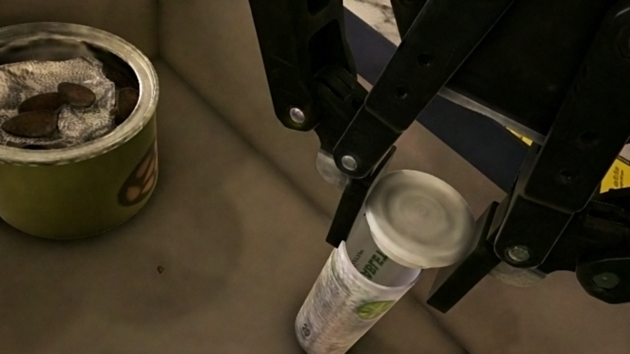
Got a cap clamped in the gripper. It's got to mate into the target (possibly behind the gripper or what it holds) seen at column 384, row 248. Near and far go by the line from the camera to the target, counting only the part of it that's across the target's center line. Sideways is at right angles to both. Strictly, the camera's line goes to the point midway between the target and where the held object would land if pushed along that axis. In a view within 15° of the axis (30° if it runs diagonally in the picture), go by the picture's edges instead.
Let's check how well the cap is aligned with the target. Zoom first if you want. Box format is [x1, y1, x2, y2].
[280, 150, 460, 330]
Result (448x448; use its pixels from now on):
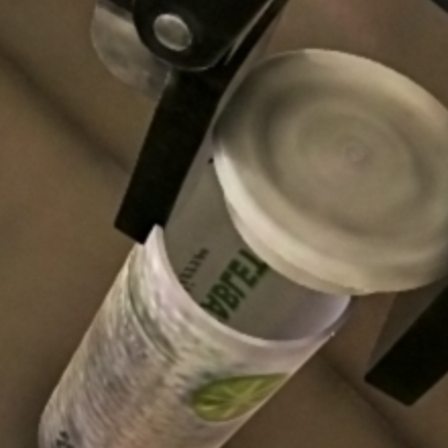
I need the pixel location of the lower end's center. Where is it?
(324, 201)
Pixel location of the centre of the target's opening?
(260, 244)
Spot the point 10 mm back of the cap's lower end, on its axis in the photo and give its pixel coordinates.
(352, 157)
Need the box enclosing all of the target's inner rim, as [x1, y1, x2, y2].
[161, 159, 355, 341]
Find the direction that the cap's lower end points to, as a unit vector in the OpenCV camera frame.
[-0.18, 0.64, 0.74]
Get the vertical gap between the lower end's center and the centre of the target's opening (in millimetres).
10.1 mm
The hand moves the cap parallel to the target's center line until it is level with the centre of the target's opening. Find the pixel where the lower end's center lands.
(294, 238)
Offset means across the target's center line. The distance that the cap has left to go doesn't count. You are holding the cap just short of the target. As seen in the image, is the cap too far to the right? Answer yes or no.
Yes
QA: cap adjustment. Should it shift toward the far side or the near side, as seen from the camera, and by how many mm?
Near side, 4.5 mm
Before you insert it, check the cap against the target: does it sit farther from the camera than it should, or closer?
Farther
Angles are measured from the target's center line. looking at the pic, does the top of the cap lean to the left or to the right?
left
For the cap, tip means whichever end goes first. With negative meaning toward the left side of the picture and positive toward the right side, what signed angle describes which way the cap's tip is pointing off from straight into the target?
+4°
